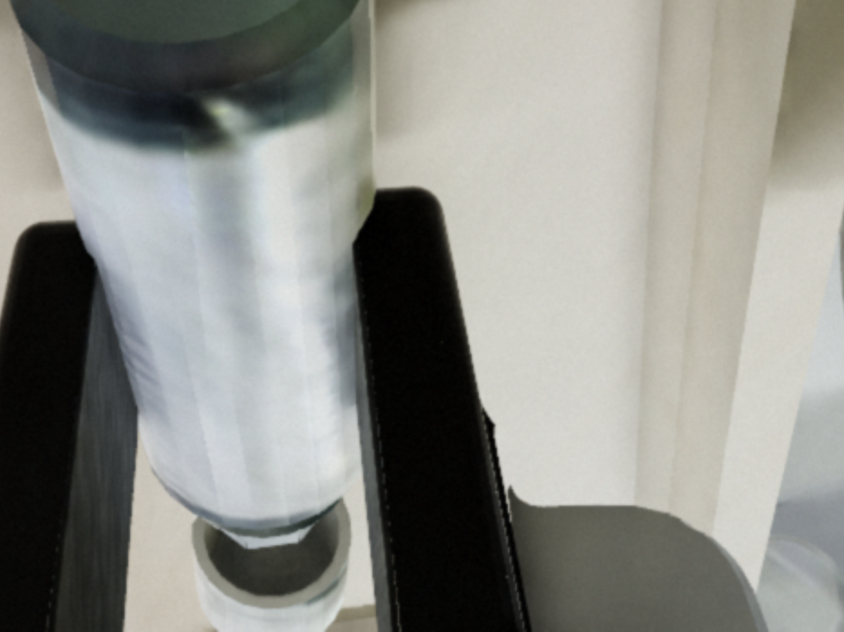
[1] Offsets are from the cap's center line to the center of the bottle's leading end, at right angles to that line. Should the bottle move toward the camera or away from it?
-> away

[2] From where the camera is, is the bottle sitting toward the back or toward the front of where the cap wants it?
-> front

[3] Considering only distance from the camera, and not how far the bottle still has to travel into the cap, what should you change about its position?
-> Move it farther from the camera

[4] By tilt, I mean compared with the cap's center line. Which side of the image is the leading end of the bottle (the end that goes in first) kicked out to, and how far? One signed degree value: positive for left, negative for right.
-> -4.0°

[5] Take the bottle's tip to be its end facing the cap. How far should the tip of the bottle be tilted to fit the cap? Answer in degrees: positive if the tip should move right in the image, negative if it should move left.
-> -4.0°
